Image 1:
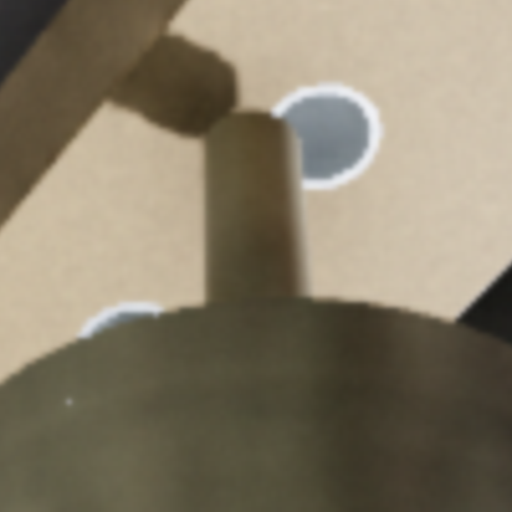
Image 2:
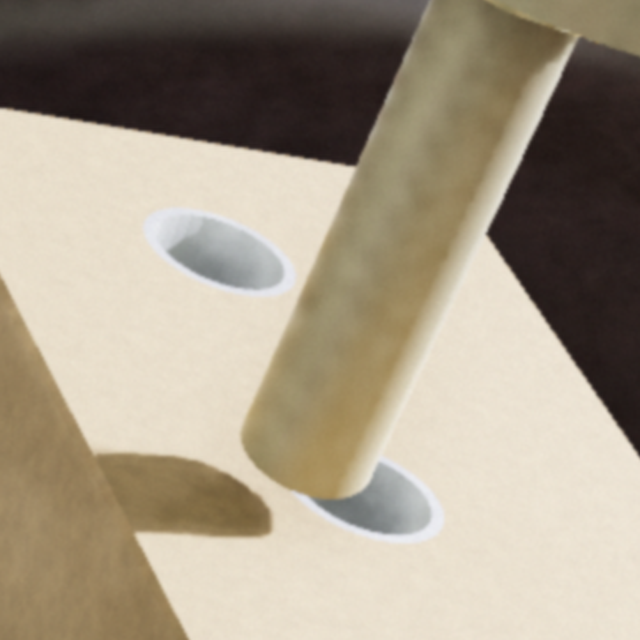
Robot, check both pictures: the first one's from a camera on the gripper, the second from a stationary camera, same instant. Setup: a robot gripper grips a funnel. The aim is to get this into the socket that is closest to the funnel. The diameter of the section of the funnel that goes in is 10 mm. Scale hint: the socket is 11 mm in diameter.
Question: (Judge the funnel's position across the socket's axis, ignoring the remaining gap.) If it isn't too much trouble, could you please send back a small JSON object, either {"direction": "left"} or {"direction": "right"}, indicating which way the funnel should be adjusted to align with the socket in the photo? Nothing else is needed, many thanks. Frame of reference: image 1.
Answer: {"direction": "right"}
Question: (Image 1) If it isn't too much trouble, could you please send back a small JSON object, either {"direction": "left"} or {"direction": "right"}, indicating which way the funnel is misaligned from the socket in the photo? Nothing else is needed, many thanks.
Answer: {"direction": "left"}
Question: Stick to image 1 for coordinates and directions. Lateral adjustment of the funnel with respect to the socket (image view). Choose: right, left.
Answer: Right
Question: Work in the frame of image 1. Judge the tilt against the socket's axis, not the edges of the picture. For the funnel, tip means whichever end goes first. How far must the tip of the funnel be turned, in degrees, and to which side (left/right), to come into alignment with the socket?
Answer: 8 degrees, left
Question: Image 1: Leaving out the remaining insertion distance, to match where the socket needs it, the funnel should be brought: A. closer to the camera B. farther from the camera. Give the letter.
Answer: B
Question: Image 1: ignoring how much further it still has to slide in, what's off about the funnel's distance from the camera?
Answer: it's too close
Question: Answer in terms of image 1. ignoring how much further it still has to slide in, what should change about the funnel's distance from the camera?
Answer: make it farther
